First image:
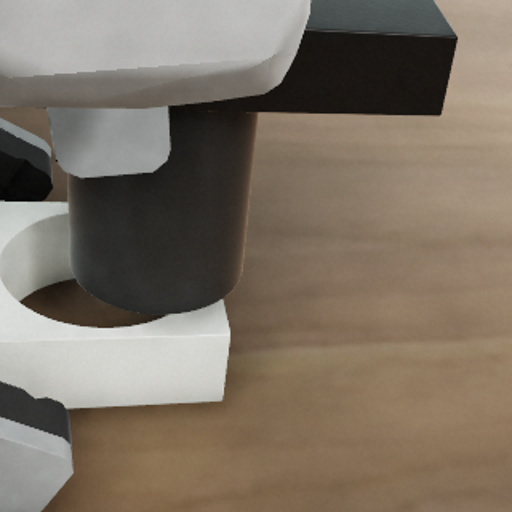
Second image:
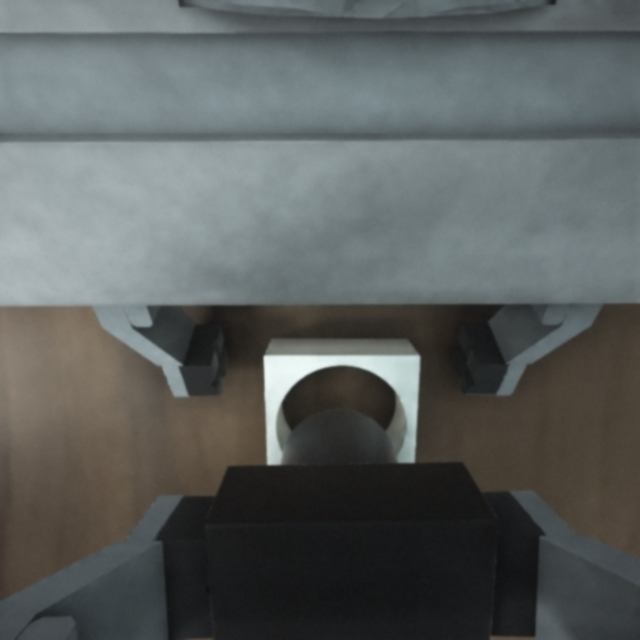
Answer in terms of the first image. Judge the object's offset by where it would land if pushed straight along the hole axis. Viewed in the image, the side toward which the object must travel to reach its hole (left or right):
Left
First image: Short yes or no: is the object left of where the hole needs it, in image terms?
No
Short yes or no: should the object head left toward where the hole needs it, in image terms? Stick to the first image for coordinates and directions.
Yes
